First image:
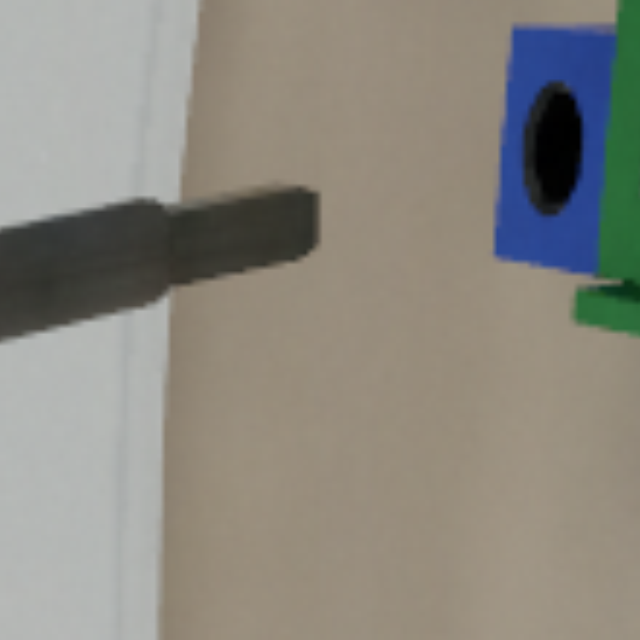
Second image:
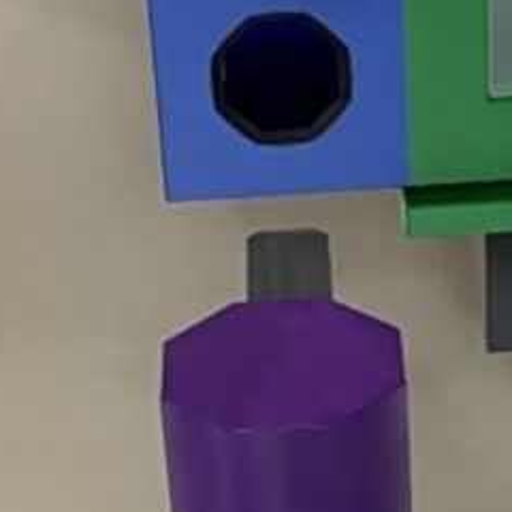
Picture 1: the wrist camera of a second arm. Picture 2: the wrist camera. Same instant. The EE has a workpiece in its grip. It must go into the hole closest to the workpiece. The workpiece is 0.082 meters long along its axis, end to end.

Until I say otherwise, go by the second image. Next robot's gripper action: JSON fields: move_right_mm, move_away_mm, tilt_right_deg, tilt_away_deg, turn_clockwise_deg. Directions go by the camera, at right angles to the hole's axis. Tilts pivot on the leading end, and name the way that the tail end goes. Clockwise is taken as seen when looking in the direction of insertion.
{"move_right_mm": 0.4, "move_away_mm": -5.3, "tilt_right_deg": 0, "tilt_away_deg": -4, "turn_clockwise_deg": 0}
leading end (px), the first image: (309, 216)
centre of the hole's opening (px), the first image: (551, 148)
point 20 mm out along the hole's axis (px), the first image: (417, 159)
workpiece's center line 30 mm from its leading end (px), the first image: (88, 264)
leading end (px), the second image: (288, 256)
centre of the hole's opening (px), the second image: (281, 79)
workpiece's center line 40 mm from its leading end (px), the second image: (298, 492)
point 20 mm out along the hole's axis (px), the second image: (285, 148)
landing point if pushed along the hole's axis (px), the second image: (280, 124)
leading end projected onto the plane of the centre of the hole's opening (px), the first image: (546, 193)
